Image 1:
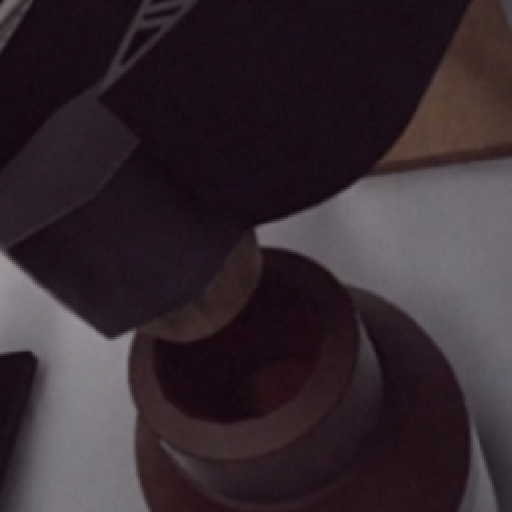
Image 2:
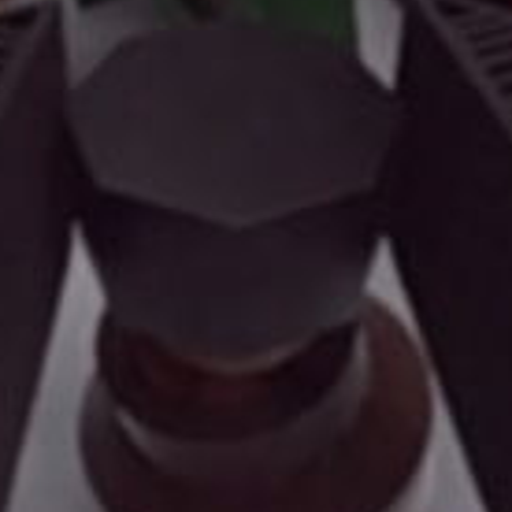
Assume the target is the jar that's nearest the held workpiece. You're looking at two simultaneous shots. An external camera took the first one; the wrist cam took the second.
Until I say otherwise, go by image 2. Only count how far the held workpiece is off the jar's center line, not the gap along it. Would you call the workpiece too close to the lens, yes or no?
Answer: Yes
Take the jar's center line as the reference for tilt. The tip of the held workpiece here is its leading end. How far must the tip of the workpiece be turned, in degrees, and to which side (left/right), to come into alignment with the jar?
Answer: 11 degrees, right
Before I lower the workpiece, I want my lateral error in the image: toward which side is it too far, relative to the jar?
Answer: The right.
